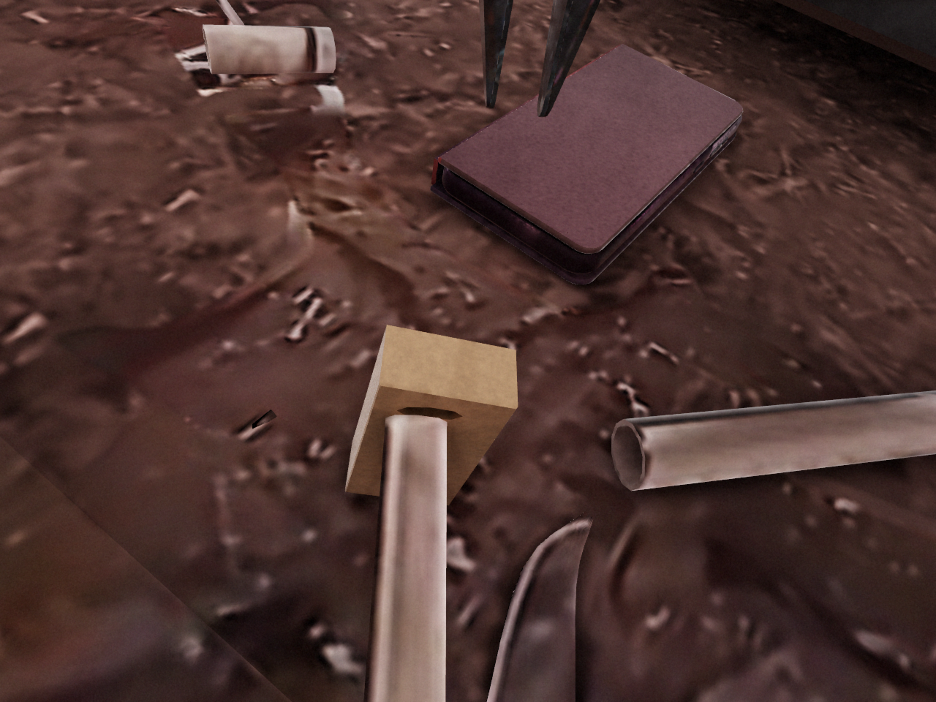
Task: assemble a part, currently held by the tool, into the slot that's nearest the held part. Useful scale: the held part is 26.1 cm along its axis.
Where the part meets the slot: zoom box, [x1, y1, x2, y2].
[300, 330, 530, 560]
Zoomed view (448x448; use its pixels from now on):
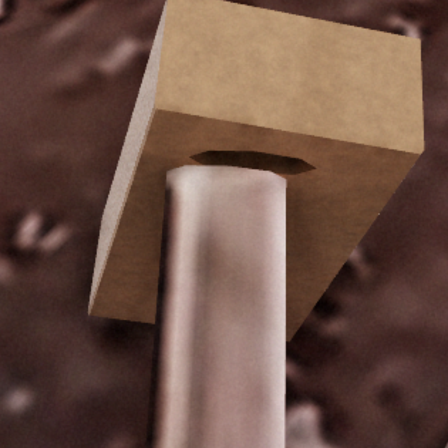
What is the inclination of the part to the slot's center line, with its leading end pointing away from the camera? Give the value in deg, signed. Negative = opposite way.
1
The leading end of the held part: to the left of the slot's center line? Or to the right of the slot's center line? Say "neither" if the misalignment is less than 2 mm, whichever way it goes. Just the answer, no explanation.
left
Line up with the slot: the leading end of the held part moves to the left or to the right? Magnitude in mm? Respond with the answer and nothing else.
right, 3 mm
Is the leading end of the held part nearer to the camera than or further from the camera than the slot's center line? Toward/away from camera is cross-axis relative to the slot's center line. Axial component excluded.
further
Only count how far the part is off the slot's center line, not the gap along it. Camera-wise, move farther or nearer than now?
Nearer
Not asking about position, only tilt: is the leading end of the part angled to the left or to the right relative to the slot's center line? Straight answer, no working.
left
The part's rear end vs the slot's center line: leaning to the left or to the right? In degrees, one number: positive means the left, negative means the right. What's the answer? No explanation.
-2
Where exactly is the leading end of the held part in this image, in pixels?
(226, 175)
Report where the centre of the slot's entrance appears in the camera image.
(253, 162)
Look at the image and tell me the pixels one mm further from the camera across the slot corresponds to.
4.4
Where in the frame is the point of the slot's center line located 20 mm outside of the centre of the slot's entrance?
(242, 326)
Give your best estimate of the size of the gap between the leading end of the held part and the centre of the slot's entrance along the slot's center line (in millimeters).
1 mm
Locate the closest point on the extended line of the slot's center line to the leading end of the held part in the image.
(252, 167)
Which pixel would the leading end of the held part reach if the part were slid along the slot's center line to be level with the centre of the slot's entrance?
(227, 170)
